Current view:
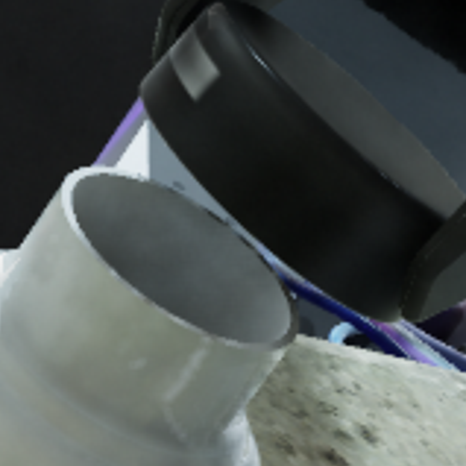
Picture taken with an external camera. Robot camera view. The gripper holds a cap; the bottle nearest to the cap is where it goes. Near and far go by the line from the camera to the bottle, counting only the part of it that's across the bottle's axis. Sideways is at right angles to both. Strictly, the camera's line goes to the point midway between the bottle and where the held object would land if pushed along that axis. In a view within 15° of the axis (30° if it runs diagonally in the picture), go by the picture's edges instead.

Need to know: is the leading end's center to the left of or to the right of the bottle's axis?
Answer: Right
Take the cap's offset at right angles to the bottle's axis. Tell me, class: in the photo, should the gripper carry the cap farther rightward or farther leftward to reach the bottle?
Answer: It should carry it farther leftward.
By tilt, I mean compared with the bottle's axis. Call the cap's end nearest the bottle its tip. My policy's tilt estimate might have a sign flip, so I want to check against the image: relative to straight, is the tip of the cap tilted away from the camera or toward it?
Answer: The tip is tilted toward the camera.
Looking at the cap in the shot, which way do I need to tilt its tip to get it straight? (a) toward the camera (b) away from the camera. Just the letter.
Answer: b
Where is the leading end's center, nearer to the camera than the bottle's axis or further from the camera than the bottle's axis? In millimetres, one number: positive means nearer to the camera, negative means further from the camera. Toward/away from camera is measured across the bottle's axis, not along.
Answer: -8.8
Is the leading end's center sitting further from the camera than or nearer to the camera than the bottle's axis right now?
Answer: Further
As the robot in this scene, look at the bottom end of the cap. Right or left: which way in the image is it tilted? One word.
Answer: left
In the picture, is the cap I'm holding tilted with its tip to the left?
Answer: Yes
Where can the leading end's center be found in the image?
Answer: (269, 202)
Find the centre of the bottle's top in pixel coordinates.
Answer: (181, 256)
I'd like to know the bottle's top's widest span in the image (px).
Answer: 281
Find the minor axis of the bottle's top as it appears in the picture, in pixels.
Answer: 113
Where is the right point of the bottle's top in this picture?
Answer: (297, 338)
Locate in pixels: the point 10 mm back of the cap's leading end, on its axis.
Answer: (328, 139)
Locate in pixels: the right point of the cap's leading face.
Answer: (399, 321)
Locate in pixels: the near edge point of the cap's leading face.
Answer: (251, 237)
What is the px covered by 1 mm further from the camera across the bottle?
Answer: 3.6
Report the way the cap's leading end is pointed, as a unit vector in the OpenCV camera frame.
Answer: [-0.64, 0.71, 0.29]
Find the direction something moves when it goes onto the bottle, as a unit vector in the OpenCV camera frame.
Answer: [-0.49, 0.75, 0.44]
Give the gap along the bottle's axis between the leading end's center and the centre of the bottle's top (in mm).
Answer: 8.0
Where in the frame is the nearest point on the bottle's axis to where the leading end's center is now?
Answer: (219, 203)
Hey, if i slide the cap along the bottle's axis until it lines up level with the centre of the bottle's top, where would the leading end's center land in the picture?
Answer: (232, 254)
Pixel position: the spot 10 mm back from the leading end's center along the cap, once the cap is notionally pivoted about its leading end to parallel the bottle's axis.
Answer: (317, 135)
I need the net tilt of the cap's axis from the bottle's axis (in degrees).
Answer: 12
